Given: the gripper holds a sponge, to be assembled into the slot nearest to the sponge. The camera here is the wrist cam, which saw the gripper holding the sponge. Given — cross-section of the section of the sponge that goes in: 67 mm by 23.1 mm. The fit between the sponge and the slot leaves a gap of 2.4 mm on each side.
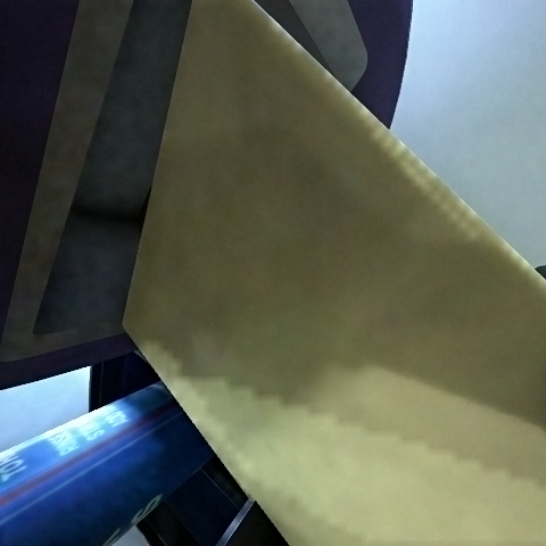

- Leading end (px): (211, 215)
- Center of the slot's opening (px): (191, 207)
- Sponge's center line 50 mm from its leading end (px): (371, 402)

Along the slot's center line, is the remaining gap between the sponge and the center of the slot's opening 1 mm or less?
Yes
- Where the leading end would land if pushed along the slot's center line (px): (209, 212)

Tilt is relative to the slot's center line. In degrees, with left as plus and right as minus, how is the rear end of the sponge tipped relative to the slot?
-3.0°

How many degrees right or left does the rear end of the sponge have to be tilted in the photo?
3.0° left.

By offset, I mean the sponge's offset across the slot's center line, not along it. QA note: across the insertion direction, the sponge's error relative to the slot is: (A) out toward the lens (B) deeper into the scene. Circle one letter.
B

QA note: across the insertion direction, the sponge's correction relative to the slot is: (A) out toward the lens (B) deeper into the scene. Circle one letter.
A

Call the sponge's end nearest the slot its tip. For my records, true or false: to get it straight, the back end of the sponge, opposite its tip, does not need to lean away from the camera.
True

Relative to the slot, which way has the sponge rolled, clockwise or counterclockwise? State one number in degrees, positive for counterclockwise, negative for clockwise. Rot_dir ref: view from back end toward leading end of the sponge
7.8
